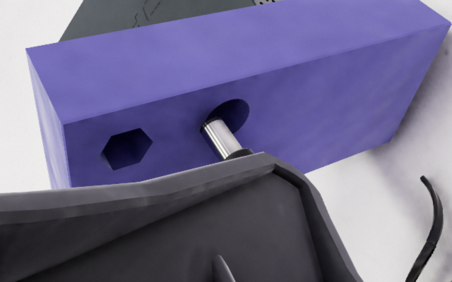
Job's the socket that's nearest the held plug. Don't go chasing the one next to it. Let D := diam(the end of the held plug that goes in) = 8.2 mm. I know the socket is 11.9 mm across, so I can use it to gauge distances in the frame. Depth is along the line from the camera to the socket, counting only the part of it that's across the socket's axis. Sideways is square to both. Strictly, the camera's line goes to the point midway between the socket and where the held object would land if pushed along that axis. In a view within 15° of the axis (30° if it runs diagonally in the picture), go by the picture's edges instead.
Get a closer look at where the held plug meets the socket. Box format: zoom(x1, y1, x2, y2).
zoom(150, 40, 290, 180)
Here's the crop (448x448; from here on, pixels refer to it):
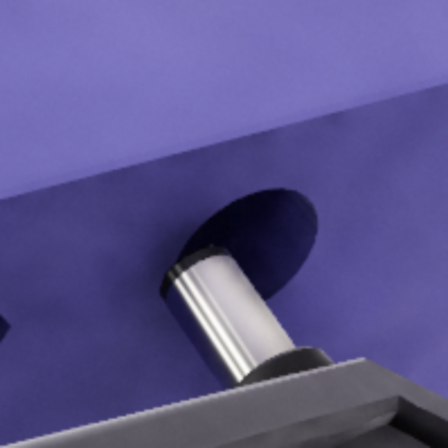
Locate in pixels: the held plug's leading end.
[191, 270]
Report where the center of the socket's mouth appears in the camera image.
[245, 256]
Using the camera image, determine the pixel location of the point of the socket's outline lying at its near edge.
[214, 213]
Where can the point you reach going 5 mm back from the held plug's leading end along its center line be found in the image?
[230, 326]
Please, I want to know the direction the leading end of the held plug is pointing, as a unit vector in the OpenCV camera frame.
[-0.52, -0.75, 0.42]
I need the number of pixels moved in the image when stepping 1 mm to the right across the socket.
14.3
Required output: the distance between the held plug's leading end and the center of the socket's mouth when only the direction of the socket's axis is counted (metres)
0.002 m
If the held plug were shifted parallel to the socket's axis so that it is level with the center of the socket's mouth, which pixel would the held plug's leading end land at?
[180, 255]
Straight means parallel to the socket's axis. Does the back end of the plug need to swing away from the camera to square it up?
No
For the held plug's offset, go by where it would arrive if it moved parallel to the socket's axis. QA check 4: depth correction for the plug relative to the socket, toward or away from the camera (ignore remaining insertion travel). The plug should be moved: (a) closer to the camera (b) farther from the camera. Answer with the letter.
b
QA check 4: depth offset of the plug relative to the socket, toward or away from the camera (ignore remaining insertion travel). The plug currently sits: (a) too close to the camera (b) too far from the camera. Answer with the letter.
a
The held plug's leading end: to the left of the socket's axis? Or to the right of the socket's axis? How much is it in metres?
left, 0.004 m
